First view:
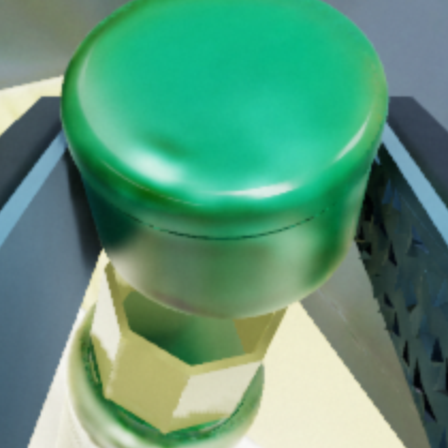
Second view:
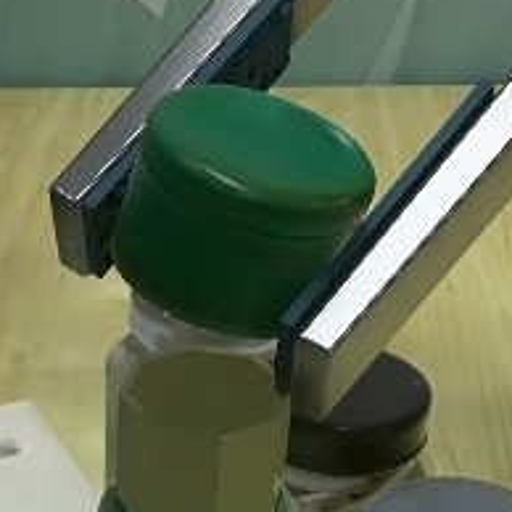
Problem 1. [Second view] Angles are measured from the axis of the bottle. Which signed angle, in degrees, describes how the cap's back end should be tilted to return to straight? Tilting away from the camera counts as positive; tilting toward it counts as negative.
+3.2°
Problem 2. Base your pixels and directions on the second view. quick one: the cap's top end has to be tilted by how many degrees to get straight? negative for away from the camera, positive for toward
-3.2°
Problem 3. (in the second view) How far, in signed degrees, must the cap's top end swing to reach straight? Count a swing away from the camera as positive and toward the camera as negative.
+3.2°
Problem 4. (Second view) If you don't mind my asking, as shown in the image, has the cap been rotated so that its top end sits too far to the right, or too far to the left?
Its top end sits 14.8° too far to the right.
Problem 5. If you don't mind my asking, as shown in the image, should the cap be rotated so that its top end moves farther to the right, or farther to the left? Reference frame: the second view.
Its top end should move 14.8° farther to the left.
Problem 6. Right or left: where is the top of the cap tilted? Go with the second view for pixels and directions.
right
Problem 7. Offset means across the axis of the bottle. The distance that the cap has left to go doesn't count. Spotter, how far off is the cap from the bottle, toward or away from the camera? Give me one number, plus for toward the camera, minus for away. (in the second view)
+0.6 mm
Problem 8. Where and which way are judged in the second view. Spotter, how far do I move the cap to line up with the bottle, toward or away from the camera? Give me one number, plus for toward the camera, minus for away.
-0.6 mm
